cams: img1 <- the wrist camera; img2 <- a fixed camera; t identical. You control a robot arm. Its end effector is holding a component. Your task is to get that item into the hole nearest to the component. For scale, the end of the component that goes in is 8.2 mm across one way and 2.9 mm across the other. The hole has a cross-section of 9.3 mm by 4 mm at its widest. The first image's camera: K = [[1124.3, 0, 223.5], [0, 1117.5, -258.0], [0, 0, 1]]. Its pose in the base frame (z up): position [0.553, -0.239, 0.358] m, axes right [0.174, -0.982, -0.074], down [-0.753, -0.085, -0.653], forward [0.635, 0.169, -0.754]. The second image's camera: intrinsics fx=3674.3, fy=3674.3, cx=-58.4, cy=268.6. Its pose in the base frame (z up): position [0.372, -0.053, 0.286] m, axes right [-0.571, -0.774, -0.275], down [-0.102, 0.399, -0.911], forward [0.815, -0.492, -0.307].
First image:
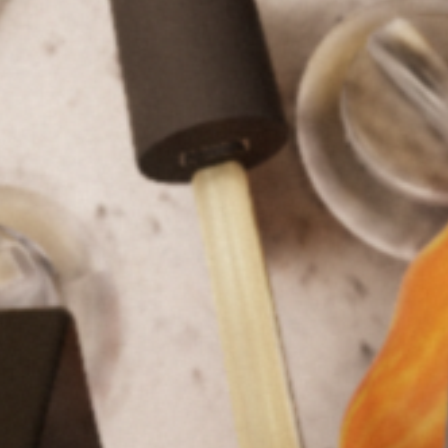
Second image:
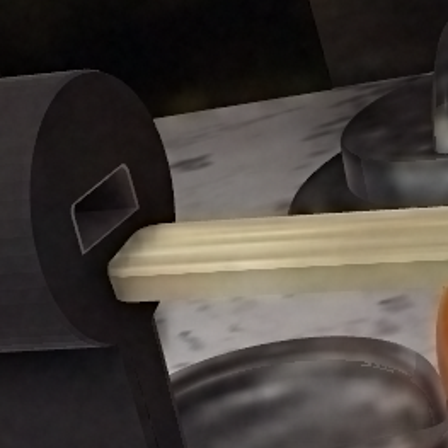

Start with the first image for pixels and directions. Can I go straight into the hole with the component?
Not yet. Turn the component 8° clockwise, as seen from its tail end. Shift the component 0.0050 m to the near side. Then guide it straight in.
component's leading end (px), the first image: (217, 169)
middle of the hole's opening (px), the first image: (214, 151)
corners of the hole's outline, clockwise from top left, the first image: (182, 154), (244, 139), (245, 149), (184, 164)
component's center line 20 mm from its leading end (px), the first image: (245, 310)
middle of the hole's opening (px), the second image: (104, 207)
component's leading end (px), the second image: (127, 262)
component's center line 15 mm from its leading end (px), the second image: (284, 253)
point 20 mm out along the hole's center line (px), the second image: (317, 190)
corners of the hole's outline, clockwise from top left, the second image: (71, 207), (124, 164), (136, 207), (84, 251)
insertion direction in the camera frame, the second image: [-0.82, 0.06, 0.57]
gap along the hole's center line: 0.0007 m
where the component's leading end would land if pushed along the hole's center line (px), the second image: (120, 262)
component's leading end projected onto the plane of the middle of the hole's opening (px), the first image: (216, 164)
